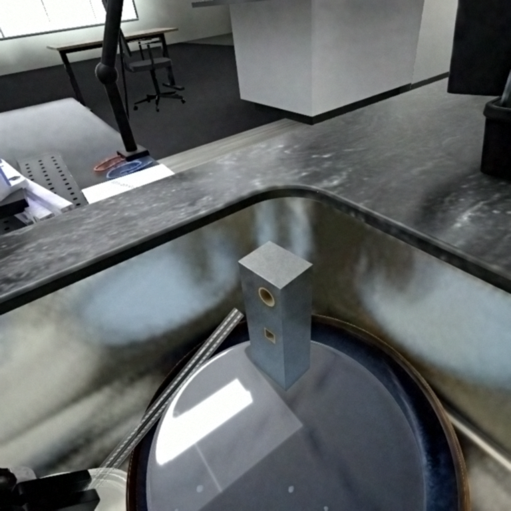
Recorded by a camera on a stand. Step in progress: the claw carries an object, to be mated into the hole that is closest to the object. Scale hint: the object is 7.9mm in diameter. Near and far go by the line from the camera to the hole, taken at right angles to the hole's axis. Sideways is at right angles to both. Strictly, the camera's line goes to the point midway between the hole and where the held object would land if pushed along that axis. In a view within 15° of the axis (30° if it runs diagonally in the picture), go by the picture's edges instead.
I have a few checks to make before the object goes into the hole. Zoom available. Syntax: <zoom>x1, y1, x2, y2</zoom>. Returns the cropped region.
<zoom>210, 260, 310, 360</zoom>
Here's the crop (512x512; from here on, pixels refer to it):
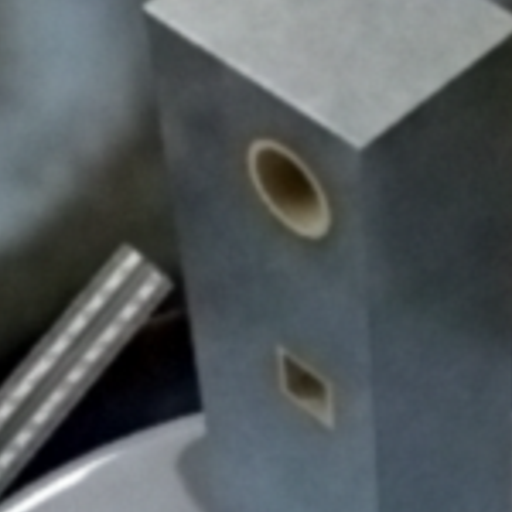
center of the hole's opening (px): (288, 188)
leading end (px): (149, 263)
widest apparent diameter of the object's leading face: 64 px
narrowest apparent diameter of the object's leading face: 5 px
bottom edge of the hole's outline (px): (317, 227)
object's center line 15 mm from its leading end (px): (68, 360)
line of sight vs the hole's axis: 63 degrees
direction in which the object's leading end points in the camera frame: [0.64, -0.73, 0.23]
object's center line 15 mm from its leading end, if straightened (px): (54, 334)
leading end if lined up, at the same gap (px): (181, 270)
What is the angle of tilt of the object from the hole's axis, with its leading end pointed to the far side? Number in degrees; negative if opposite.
-18
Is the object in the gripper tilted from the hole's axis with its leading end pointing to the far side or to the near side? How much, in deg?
18 degrees to the near side
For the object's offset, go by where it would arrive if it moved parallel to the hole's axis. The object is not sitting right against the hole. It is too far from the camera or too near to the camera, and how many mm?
Too far from the camera, by 6.7 mm.
